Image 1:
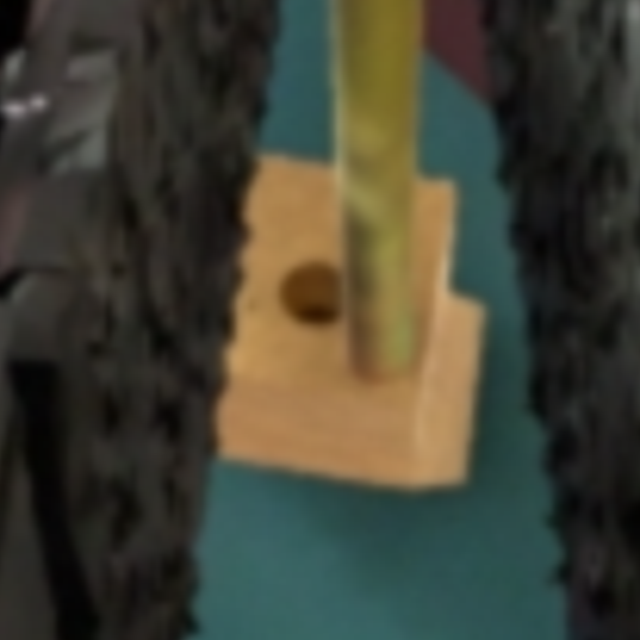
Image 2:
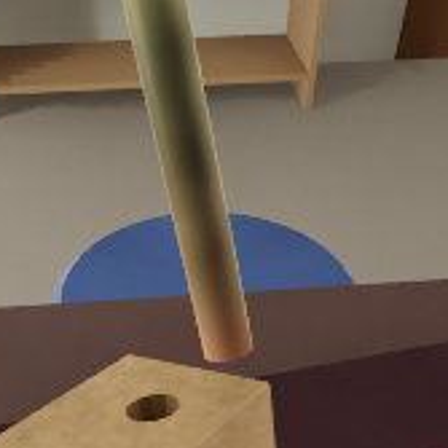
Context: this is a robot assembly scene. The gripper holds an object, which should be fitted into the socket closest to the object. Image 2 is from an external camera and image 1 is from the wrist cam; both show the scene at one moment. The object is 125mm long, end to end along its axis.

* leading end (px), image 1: [378, 357]
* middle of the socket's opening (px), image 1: [315, 293]
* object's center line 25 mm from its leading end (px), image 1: [378, 244]
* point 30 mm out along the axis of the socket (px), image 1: [308, 178]
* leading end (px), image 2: [229, 351]
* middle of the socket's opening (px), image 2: [152, 407]
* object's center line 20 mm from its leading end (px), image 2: [193, 180]
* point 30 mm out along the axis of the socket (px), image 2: [103, 151]
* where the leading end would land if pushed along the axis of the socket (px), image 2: [233, 392]
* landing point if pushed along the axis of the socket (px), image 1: [377, 374]
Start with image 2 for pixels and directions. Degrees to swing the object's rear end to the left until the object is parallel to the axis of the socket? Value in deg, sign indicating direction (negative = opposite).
-5
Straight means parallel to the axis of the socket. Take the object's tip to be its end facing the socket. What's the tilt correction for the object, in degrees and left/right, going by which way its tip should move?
5° left
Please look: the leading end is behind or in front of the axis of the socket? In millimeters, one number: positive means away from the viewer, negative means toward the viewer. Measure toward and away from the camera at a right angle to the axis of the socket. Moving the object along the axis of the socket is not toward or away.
0.5
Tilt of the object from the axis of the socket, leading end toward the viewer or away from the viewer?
toward
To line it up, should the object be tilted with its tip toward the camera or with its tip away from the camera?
Tilt it 3° with its tip away from the camera.
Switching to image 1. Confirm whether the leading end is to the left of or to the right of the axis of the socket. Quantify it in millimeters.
5.7 mm right
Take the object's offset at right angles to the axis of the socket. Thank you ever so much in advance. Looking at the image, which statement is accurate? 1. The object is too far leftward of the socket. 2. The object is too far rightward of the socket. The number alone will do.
2
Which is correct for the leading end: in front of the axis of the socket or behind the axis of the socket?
in front
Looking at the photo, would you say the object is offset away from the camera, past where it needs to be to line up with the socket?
No
